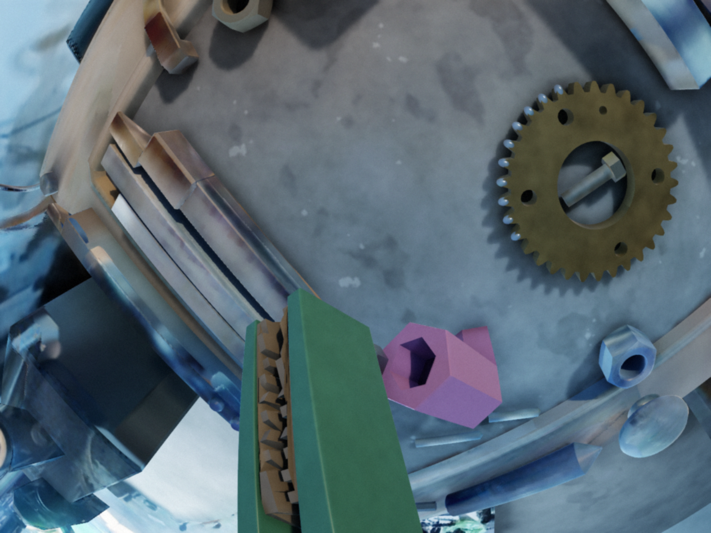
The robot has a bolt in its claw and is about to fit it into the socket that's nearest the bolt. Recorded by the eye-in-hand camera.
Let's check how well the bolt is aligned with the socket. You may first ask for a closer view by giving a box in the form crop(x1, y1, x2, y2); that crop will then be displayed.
crop(310, 300, 460, 450)
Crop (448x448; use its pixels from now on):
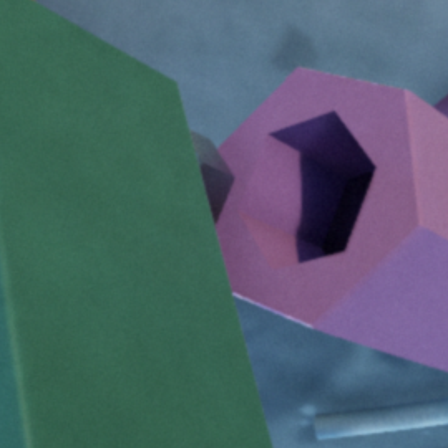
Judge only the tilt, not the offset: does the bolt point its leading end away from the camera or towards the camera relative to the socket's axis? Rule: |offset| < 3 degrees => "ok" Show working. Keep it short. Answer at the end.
Leading end at x=188, y=192
10 mm back along its center line: x=120, y=161
If it were straight, that would be at x=119, y=159
The difference has a component of 1.5 px towards the camera
At about 7.35 px/mm, that's 1.5 / 7.35 = 0.2 mm
Its tail end leans asin(0.2 / 10) = 1° that way, so its leading end points away from the camera
So: ok
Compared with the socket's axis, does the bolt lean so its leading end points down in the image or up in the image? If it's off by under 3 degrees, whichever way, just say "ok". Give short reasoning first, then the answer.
Leading end at x=188, y=192
10 mm back along its center line: x=120, y=161
If it were straight, that would be at x=119, y=159
The difference has a component of 1.3 px down in the image
At about 10.87 px/mm, that's 1.3 / 10.87 = 0.1 mm
Its tail end leans asin(0.1 / 10) = 1° that way, so its leading end points up in the image
So: ok
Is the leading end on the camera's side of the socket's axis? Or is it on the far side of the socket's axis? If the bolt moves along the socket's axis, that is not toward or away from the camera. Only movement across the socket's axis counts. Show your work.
Leading end at x=188, y=192, socket at x=304, y=189
Gap along the axis ≈ 9.1 mm
Pushed straight in, it lands at x=244, y=217
Its miss has a component of 41.3 px away from the camera
Scale that way ≈ 7.52 px/mm
Offset = 41.3 / 7.52 = 5.5 mm
So: far side
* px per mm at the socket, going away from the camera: 7.8
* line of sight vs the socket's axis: 39 degrees
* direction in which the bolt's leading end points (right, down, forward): [0.65, 0.46, 0.60]
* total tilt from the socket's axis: 1 degree
